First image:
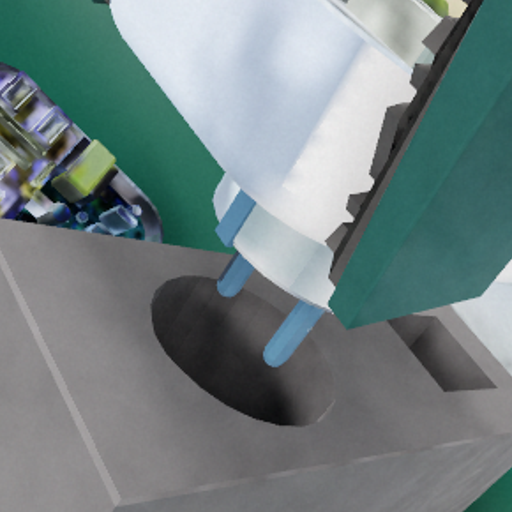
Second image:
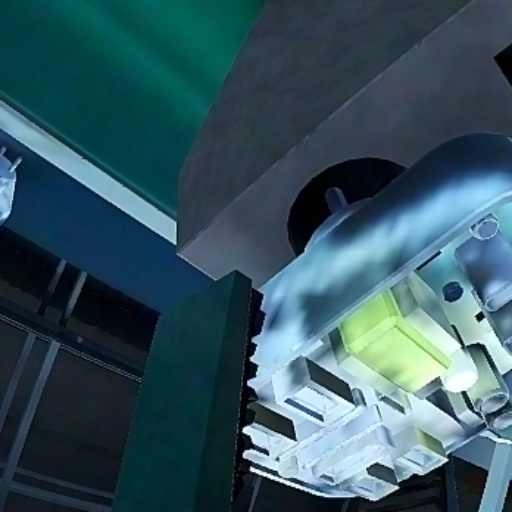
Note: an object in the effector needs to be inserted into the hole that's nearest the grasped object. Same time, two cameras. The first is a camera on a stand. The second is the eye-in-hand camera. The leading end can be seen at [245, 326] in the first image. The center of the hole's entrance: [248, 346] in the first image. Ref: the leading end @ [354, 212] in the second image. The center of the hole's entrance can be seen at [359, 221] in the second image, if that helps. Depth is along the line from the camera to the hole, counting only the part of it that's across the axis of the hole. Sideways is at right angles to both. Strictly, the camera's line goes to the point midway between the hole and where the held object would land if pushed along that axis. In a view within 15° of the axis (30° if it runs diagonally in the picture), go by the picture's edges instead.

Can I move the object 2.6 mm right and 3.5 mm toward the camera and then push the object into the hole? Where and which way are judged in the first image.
Yes. It's already straight, so go ahead.
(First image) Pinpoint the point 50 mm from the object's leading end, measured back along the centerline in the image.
[402, 103]
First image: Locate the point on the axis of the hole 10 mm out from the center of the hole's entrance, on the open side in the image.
[275, 308]
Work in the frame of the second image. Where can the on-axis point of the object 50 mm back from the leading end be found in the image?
[415, 351]
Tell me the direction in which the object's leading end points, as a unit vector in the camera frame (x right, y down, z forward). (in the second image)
[-0.17, -0.64, 0.75]
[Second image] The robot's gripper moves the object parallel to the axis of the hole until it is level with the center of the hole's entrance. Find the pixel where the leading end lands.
[353, 210]
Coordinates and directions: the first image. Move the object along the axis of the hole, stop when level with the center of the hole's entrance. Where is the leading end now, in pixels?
[242, 331]
